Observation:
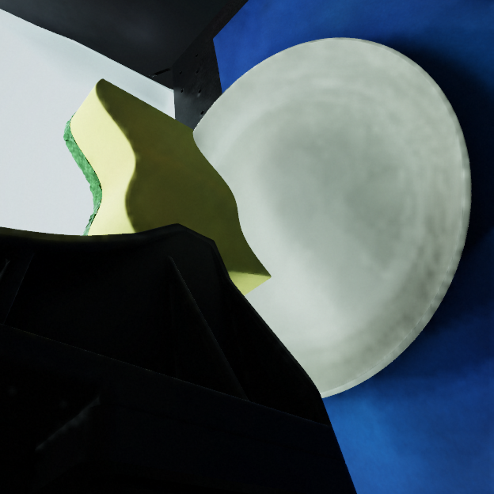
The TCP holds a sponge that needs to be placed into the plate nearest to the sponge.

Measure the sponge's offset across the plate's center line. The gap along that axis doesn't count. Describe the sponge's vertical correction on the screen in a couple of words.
Move it up
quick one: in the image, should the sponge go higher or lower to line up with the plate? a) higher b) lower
a
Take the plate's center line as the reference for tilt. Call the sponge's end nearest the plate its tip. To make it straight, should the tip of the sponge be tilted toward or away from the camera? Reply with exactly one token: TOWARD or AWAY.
TOWARD
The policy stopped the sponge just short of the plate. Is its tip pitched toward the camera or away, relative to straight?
Its tip is pitched away from the camera.
